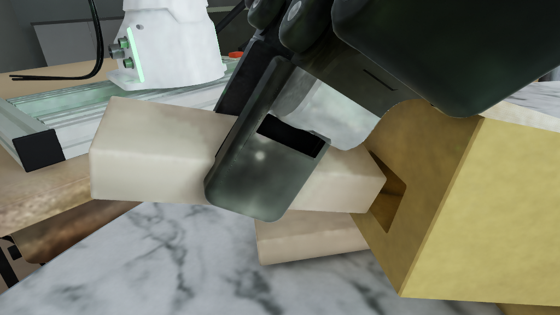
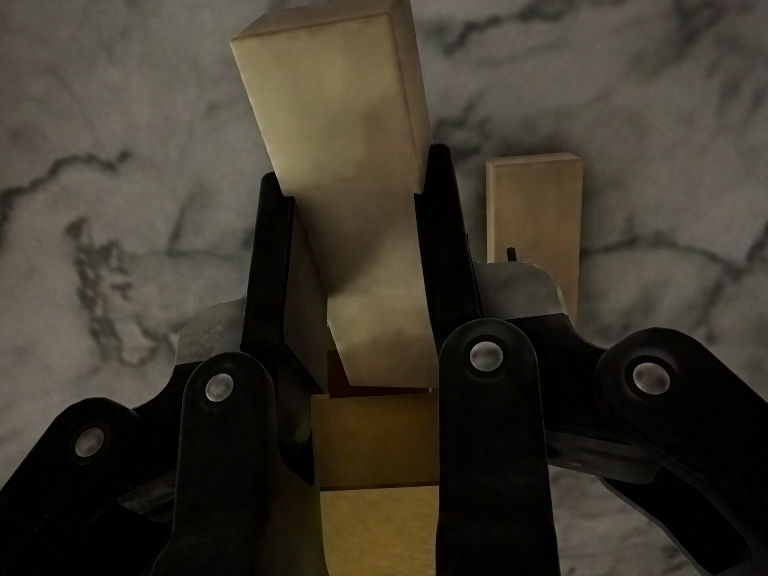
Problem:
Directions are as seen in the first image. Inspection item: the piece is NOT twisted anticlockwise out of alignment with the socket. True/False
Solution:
True
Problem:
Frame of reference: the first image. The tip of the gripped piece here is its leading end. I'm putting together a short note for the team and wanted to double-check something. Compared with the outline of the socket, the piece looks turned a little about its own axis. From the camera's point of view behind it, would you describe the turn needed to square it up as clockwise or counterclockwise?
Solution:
Counterclockwise
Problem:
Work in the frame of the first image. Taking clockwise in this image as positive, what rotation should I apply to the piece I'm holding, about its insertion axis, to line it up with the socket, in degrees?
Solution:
-13°
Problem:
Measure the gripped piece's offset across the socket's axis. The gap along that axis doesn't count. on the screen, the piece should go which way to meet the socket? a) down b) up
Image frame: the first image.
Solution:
a
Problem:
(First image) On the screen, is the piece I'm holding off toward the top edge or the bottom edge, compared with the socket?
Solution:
top
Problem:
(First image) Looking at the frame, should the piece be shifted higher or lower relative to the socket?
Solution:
Lower
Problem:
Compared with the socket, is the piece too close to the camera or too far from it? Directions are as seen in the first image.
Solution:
Too far
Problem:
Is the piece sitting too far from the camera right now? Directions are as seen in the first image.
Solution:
Yes
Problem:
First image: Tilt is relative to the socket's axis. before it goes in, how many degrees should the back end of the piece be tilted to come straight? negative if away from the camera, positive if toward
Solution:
-7°
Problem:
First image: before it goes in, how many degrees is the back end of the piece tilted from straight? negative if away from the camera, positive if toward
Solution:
+7°
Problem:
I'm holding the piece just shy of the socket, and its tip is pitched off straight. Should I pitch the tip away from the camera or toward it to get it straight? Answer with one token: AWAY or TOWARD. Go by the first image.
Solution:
TOWARD
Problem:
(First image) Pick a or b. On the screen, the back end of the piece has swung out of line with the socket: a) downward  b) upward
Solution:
a
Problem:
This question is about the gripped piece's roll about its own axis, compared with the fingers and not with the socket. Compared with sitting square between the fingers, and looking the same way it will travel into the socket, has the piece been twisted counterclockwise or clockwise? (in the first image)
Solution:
clockwise
